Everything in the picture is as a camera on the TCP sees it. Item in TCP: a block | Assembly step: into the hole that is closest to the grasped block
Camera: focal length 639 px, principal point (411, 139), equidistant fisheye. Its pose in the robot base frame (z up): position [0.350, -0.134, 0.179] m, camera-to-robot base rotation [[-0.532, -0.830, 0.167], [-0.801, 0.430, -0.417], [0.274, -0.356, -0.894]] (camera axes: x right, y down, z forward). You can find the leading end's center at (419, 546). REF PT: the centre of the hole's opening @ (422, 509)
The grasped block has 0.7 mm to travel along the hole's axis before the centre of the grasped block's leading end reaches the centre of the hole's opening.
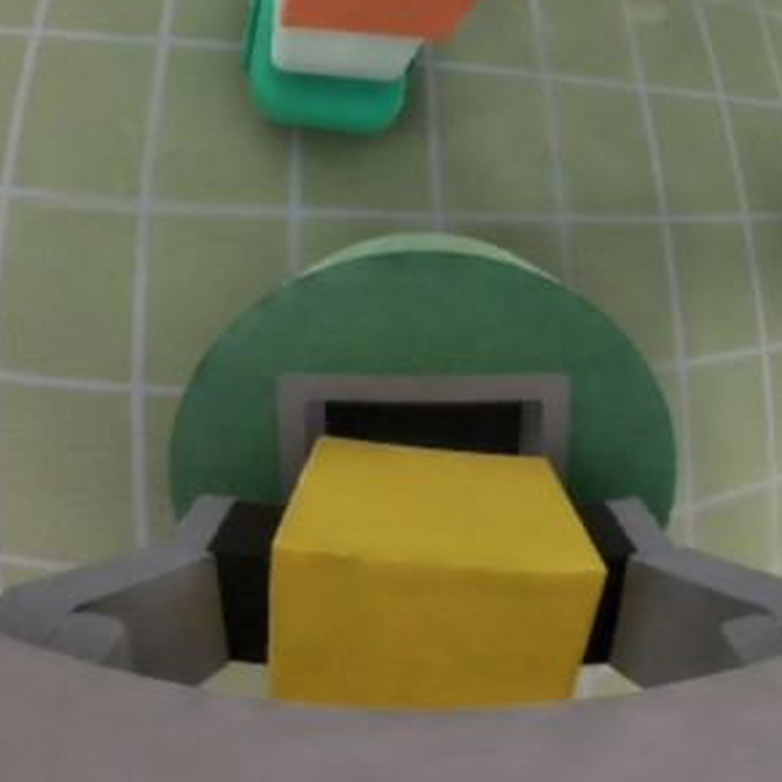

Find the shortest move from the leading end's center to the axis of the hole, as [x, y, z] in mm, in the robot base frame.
[5.2, -3.3, 1.9]
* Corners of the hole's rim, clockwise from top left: (303, 398), (544, 399), (530, 597), (312, 595)
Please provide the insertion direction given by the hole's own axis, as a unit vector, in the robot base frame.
[0.08, -0.39, -0.92]
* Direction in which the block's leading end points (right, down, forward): [0.02, 0.10, 1.00]
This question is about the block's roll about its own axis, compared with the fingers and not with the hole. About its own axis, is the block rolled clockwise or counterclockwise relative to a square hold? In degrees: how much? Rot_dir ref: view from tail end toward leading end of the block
6° clockwise
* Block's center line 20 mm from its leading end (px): (418, 621)
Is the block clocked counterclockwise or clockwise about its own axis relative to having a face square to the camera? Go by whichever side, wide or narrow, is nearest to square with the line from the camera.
Clockwise
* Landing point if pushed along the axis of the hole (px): (419, 543)
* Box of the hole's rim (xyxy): [303, 398, 544, 597]
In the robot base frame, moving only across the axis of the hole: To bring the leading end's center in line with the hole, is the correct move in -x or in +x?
+x
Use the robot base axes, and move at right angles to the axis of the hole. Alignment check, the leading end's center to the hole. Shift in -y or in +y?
-y
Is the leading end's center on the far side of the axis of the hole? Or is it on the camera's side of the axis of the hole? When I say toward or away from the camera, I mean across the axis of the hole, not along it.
Far side
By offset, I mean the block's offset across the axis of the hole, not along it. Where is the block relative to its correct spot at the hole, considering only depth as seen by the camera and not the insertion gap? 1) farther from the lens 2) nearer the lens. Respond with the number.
1
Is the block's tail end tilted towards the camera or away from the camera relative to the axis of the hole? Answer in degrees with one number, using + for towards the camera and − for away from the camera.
0
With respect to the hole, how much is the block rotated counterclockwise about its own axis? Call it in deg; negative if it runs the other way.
-6
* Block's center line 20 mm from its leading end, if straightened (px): (418, 622)
